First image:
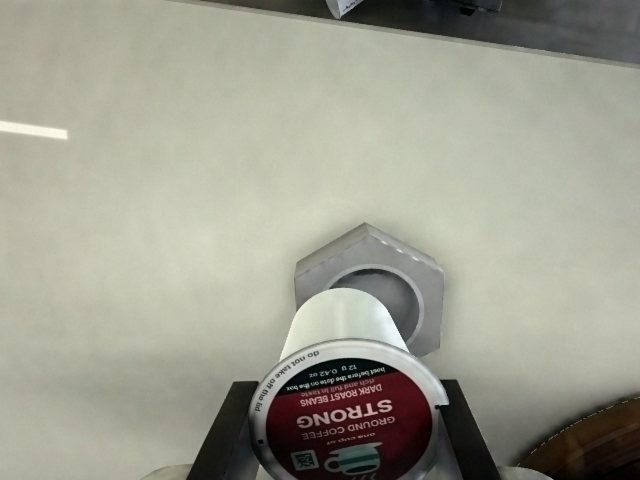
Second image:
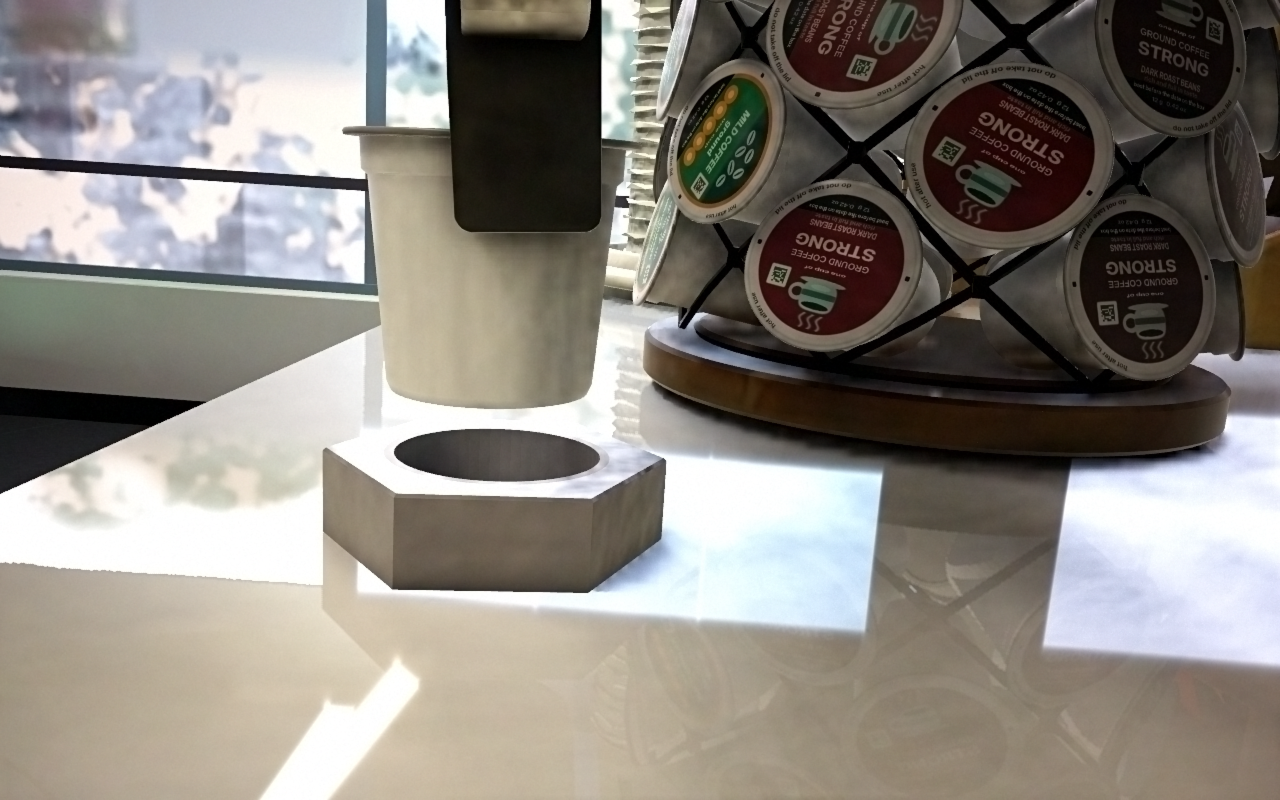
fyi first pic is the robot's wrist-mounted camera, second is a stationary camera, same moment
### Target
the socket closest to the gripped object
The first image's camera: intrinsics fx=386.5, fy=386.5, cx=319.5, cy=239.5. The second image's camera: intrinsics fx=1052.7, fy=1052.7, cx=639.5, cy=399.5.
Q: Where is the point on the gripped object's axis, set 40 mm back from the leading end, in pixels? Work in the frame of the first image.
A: (348, 416)
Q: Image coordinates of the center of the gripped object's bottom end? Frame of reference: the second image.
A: (490, 389)
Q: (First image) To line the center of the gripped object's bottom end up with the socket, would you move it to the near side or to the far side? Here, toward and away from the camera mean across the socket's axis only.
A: Far side
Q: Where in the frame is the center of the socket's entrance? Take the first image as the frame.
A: (369, 314)
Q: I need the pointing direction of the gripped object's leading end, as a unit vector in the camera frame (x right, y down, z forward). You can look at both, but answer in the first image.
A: [0.01, -0.31, 0.95]
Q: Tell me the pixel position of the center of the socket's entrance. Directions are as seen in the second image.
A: (498, 452)
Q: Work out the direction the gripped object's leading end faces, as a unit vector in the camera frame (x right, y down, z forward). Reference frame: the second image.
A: [-0.05, 0.98, 0.21]
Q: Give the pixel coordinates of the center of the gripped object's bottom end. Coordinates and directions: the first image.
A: (341, 332)
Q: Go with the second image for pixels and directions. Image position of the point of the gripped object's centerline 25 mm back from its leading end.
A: (492, 250)
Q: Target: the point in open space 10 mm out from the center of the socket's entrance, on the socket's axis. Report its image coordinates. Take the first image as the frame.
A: (372, 328)
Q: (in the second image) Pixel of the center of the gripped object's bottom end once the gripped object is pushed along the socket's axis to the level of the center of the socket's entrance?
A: (487, 468)
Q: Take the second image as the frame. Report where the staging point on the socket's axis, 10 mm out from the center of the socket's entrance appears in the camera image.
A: (500, 402)
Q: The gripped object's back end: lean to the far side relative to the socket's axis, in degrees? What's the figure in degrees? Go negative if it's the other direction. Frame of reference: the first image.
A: -0.8
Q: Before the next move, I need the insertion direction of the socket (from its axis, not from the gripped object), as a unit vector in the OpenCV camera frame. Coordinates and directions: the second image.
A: [-0.06, 0.98, 0.20]
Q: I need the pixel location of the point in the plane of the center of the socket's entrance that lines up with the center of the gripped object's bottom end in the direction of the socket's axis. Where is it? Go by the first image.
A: (340, 311)
